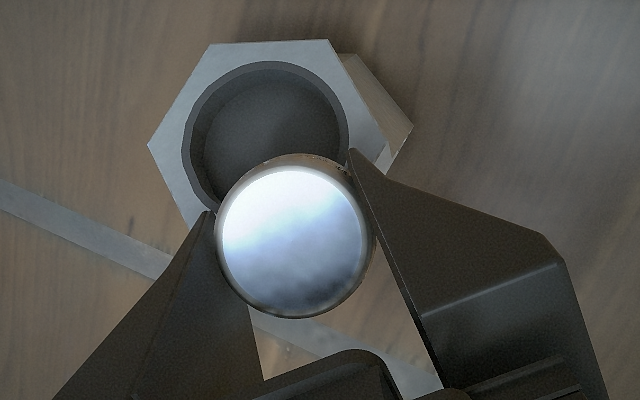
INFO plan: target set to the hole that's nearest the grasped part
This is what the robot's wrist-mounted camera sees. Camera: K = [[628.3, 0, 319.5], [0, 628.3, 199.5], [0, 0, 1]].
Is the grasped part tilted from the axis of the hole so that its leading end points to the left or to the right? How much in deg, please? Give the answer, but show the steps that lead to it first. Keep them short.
Leading end at (300, 230)
10 mm back along its center line: (295, 236)
If it were straight, that would be at (292, 226)
The difference has a component of 2.7 px to the right
At about 3.99 px/mm, that's 2.7 / 3.99 = 0.7 mm
Its back end leans asin(0.7 / 10) = 4° that way, so its leading end points to the left
Final answer: Left, 4°
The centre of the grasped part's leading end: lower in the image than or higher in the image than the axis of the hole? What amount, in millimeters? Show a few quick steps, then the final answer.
Leading end at (300, 230), hole at (263, 142)
Gap along the axis ≈ 13.4 mm
Pushed straight in, it lands at (308, 236)
Its miss has a component of 94.9 px toward the bottom of the picture
Scale that way ≈ 3.42 px/mm
Offset = 94.9 / 3.42 = 27.7 mm
Final answer: Lower, 27.7 mm
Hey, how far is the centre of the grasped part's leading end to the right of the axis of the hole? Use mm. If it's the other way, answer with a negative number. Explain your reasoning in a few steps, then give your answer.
Leading end at (300, 230), hole at (263, 142)
Gap along the axis ≈ 13.4 mm
Pushed straight in, it lands at (308, 236)
Its miss has a component of 46.5 px to the right
Scale that way ≈ 3.4 px/mm
Offset = 46.5 / 3.4 = 13.7 mm
Final answer: 13.7
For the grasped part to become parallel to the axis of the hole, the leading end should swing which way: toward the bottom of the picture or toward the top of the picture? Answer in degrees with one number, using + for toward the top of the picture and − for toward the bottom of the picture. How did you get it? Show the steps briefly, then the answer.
Leading end at (300, 230)
10 mm back along its center line: (295, 236)
If it were straight, that would be at (292, 226)
The difference has a component of 10.0 px toward the bottom of the picture
At about 4.04 px/mm, that's 10.0 / 4.04 = 2.5 mm
Its back end leans asin(2.5 / 10) = 14° that way, so its leading end points toward the top of the picture
Final answer: -14
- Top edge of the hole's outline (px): (264, 68)
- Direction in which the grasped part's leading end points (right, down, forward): [0.09, -0.09, 0.99]
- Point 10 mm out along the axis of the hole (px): (254, 133)
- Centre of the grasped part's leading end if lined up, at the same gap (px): (251, 130)
